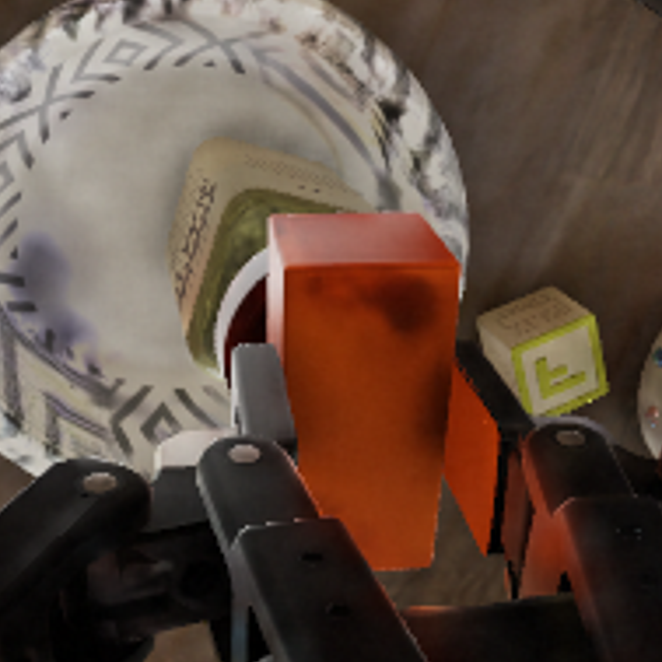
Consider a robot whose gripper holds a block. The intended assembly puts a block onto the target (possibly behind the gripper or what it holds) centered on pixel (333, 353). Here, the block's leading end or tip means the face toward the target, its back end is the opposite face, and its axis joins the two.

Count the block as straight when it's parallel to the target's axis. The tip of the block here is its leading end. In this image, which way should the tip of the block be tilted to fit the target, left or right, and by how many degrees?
Left, 4.9 degrees

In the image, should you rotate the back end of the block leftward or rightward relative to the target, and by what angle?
Rightward, 4.9°

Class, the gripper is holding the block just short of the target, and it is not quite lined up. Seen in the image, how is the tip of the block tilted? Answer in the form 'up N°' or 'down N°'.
up 3.0°

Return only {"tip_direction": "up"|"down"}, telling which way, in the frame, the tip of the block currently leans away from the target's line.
{"tip_direction": "up"}
